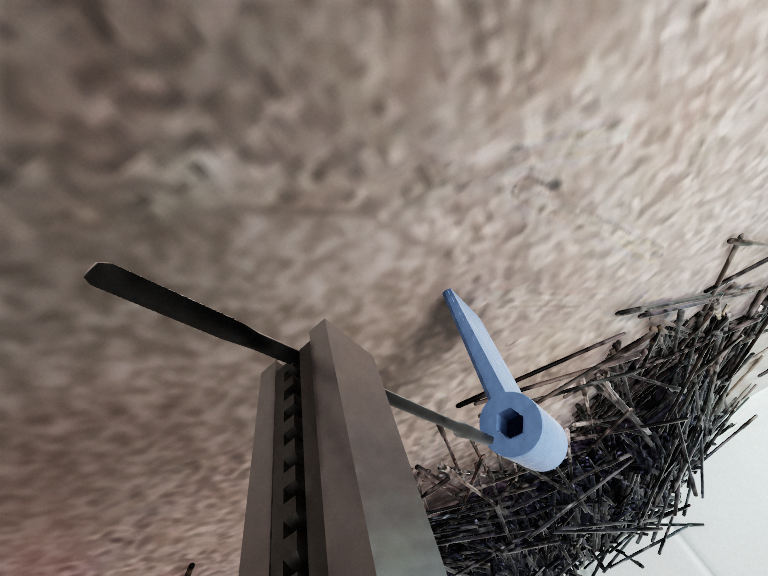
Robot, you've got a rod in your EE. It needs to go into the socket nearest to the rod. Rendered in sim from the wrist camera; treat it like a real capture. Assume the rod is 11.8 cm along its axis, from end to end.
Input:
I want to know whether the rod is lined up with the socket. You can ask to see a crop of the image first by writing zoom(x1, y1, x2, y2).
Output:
zoom(430, 370, 560, 500)
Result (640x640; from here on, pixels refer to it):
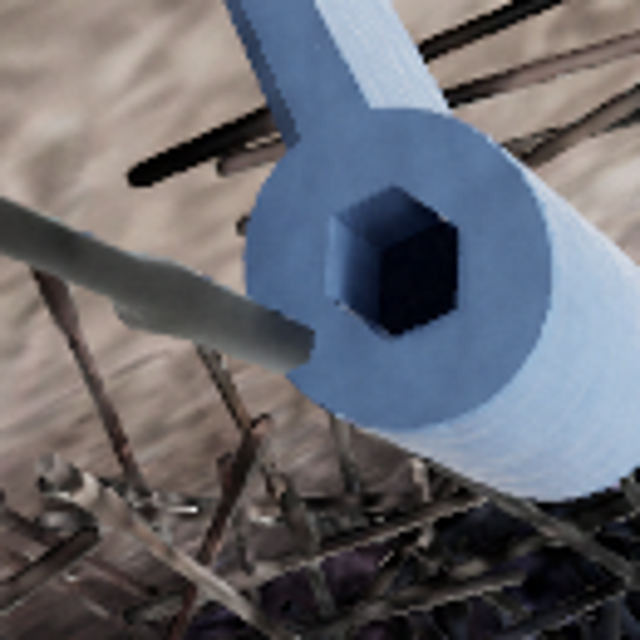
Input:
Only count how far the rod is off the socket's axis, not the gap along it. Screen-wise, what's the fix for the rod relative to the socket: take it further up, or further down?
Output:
Take it further up on the screen.
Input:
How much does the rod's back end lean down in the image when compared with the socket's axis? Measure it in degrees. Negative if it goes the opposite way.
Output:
1
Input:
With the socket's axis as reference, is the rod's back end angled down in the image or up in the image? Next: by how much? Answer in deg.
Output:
down, 1 degree
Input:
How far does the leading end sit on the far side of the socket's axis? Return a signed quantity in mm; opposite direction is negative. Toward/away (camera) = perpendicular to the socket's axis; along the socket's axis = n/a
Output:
2.2
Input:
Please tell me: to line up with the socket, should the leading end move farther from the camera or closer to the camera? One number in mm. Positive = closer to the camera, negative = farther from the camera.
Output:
2.2
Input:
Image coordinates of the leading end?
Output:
[295, 349]
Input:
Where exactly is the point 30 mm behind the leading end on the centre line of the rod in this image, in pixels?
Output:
[88, 260]
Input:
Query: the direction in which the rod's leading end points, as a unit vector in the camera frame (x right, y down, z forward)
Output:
[0.55, 0.42, 0.72]
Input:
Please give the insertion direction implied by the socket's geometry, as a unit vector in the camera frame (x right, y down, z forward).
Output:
[0.55, 0.45, 0.71]
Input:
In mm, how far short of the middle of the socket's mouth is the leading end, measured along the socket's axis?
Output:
2.3 mm
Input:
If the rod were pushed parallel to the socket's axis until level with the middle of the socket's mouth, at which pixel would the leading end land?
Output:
[308, 356]
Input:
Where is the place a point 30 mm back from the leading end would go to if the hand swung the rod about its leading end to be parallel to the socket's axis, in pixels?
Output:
[90, 246]
